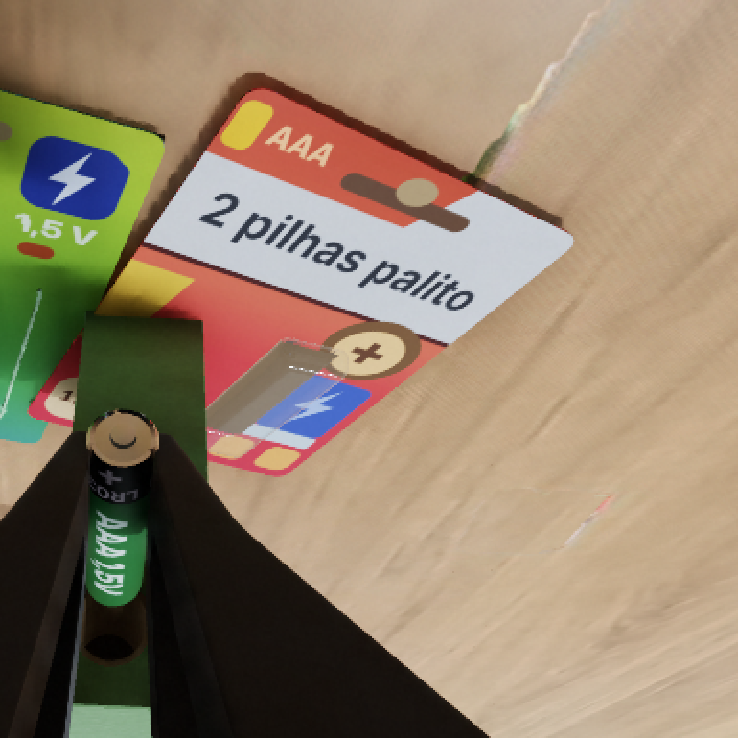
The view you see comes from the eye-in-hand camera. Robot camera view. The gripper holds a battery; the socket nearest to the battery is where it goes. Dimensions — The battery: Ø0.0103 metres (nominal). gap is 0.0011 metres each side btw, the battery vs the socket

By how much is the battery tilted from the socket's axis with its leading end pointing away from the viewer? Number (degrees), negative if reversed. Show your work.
Leading end at [113, 578]
30 mm back along its center line: [119, 488]
If it were straight, that would be at [120, 500]
The difference has a component of 12.5 px away from the viewer
At about 6.21 px/mm, that's 12.5 / 6.21 = 2.0 mm
Its tail end leans asin(2.0 / 30) = 4° that way, so its leading end points toward the viewer
Answer: -4
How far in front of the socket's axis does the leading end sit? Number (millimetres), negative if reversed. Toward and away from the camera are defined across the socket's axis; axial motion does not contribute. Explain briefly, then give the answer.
Leading end at [113, 578], socket at [112, 621]
Gap along the axis ≈ 2.5 mm
Pushed straight in, it lands at [113, 583]
Its miss has a component of 37.7 px away from the viewer
Scale that way ≈ 5.87 px/mm
Offset = 37.7 / 5.87 = 6.4 mm
Answer: -6.4
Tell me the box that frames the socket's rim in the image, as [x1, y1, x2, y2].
[76, 585, 147, 660]
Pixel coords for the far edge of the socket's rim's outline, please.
[115, 585]
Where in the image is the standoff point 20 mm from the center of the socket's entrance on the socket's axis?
[116, 576]
